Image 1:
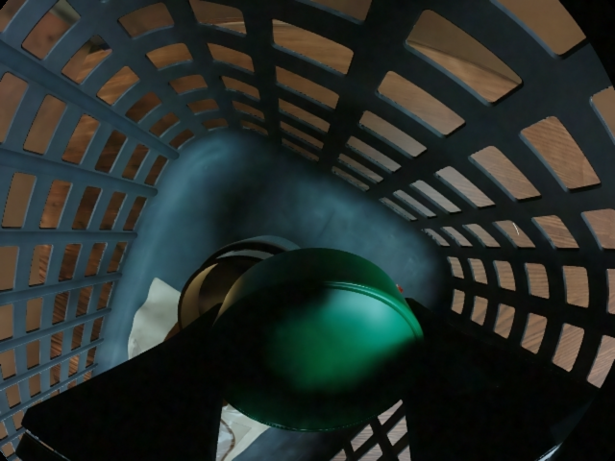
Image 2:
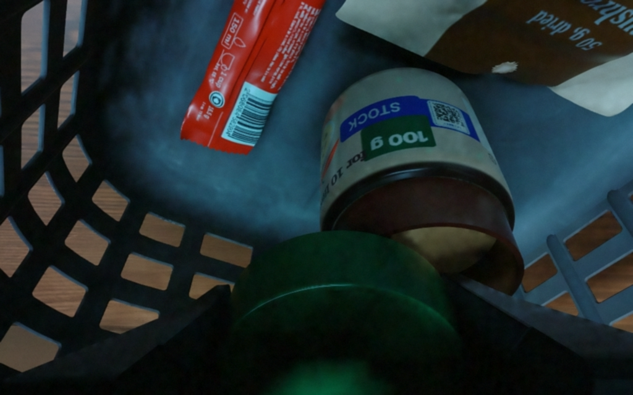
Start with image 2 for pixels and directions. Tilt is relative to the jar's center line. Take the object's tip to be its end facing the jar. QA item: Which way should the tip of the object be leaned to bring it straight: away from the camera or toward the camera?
The tip should be leaned 14° toward the camera.
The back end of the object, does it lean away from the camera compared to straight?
No
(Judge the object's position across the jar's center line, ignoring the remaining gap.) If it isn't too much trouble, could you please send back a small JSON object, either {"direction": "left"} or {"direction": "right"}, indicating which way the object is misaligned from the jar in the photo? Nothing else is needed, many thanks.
{"direction": "left"}
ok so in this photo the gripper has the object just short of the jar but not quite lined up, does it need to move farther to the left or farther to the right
farther to the right
